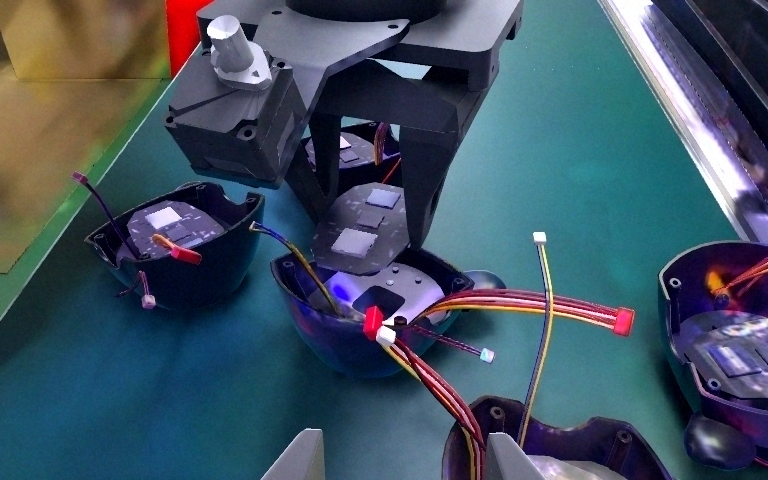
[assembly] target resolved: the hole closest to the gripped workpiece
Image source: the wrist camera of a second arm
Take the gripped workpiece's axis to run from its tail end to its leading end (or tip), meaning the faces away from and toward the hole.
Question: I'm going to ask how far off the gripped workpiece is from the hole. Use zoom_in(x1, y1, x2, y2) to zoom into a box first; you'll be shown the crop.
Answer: zoom_in(260, 170, 490, 400)
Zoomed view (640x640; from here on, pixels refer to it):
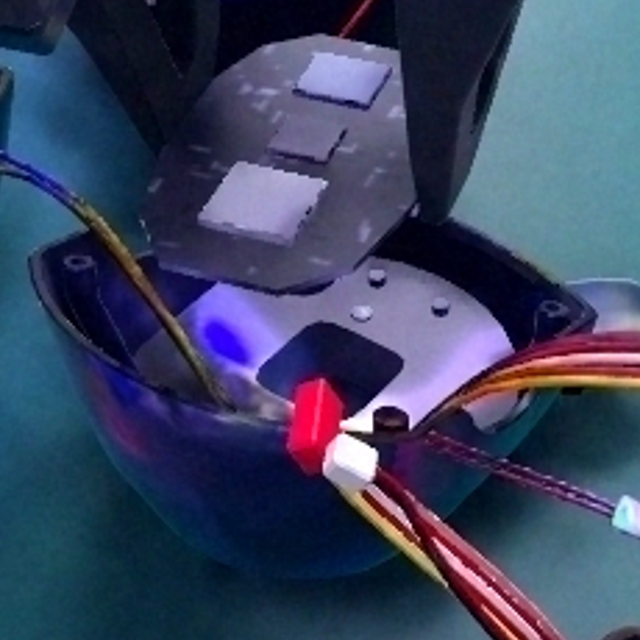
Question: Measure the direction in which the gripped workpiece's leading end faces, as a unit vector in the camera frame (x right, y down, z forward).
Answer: [0.00, 0.79, 0.61]
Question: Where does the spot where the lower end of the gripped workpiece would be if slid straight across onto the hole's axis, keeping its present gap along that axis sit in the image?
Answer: (327, 245)
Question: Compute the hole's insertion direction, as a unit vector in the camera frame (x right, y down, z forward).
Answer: [0.01, 0.80, 0.60]
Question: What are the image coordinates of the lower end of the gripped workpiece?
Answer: (302, 276)
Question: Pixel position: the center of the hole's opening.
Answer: (330, 369)
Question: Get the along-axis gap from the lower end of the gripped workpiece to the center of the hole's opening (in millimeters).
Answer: 27.7
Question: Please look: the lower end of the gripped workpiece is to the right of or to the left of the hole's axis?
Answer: left
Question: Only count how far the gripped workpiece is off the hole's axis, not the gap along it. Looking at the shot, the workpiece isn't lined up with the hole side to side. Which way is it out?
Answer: Left
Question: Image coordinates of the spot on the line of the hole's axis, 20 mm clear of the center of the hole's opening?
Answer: (328, 280)
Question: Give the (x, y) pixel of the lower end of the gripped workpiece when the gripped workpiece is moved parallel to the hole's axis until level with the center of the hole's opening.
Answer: (307, 402)
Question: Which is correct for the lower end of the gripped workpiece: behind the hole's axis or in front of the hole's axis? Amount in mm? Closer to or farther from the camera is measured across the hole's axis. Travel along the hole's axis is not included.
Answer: 8.0 mm in front
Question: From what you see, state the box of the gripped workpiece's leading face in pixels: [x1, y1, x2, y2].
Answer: [266, 253, 339, 300]
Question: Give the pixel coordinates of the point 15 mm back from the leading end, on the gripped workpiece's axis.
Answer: (301, 203)
